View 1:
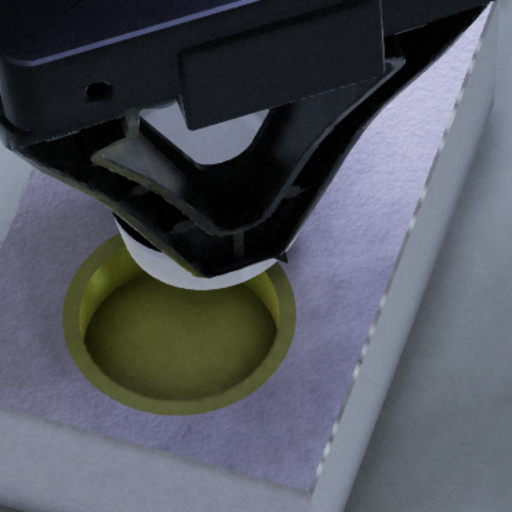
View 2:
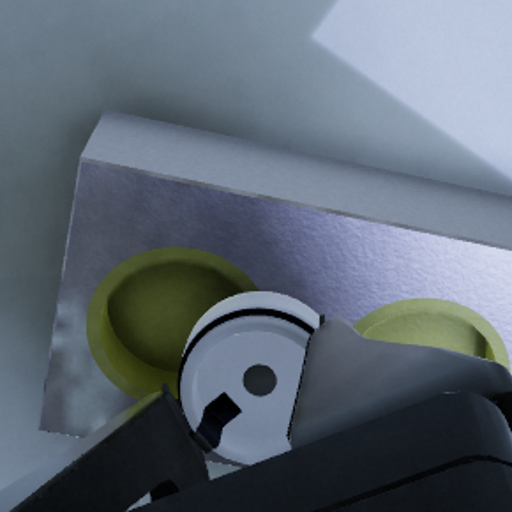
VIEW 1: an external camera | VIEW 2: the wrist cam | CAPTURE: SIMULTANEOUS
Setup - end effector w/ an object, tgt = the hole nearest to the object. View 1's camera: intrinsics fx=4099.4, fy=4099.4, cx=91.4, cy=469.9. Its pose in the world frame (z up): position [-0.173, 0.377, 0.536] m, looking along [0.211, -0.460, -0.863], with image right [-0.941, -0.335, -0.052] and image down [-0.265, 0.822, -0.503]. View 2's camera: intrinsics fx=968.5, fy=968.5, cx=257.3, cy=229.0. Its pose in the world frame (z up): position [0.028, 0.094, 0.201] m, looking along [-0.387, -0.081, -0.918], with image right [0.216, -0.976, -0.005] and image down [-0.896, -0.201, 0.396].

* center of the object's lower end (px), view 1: [214, 209]
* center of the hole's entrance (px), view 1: [179, 315]
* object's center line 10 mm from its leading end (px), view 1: [199, 171]
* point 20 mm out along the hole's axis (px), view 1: [174, 236]
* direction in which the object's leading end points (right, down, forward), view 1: [0.23, 0.47, 0.85]
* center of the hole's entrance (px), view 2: [178, 331]
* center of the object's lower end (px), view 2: [261, 365]
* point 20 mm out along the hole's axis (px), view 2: [168, 393]
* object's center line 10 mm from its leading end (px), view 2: [258, 387]
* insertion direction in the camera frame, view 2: [0.01, -0.40, 0.92]
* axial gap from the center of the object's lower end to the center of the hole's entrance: 5.4 mm
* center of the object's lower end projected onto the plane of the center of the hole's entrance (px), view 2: [261, 349]
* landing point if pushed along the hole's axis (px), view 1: [215, 230]
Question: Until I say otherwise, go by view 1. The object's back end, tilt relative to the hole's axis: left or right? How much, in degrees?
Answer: left, 10.6 degrees
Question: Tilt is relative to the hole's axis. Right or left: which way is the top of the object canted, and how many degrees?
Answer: Left, 10.6 degrees
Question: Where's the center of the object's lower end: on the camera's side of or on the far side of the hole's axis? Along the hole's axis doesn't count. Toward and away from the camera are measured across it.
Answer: far side
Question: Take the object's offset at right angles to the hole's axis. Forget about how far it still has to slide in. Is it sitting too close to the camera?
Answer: No
